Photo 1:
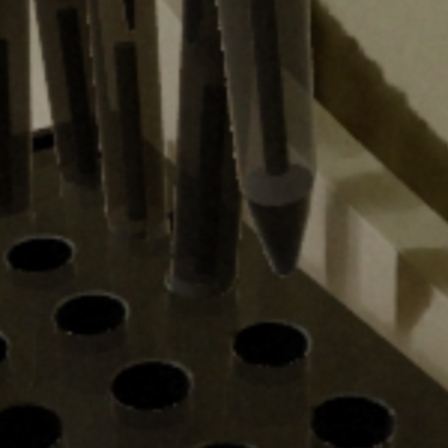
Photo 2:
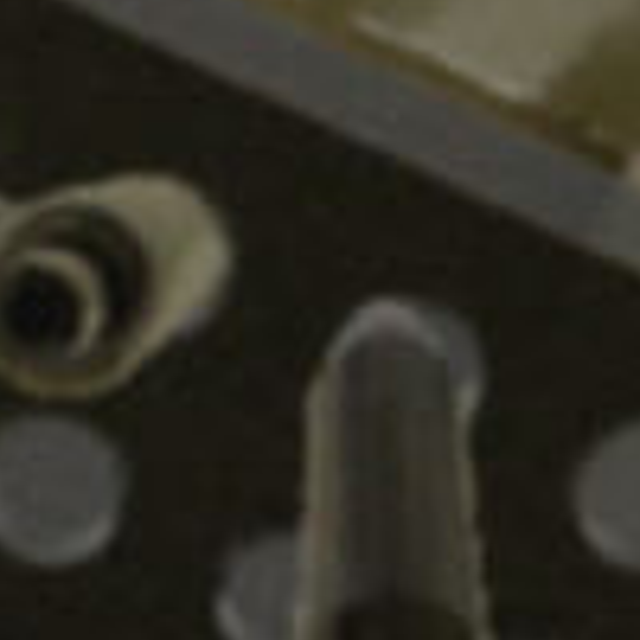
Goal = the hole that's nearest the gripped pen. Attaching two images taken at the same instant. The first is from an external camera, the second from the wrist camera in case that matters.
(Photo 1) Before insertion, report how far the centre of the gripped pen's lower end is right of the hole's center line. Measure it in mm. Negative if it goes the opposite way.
1.7
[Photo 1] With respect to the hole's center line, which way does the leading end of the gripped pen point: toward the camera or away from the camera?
away
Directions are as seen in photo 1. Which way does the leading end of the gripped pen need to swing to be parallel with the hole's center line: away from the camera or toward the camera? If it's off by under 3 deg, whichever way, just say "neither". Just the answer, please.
toward
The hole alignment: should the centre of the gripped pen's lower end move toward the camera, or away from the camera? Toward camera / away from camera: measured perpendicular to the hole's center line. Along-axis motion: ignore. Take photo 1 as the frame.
toward
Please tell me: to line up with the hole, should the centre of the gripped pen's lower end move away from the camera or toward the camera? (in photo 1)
toward
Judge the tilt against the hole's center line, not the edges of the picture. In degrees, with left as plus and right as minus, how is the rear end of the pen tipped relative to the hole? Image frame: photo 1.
+6°
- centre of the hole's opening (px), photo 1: (270, 342)
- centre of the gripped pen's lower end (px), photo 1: (285, 271)
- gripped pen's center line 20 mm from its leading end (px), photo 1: (275, 150)
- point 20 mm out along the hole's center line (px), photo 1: (275, 217)
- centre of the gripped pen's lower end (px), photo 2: (383, 321)
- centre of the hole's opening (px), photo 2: (403, 381)
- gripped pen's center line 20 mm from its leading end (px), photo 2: (386, 432)
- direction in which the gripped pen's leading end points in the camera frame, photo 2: [0.07, -0.49, 0.87]
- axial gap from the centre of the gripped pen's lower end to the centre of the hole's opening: 8.3 mm
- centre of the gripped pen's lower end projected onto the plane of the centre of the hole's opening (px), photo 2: (381, 301)
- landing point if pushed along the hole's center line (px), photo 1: (282, 319)
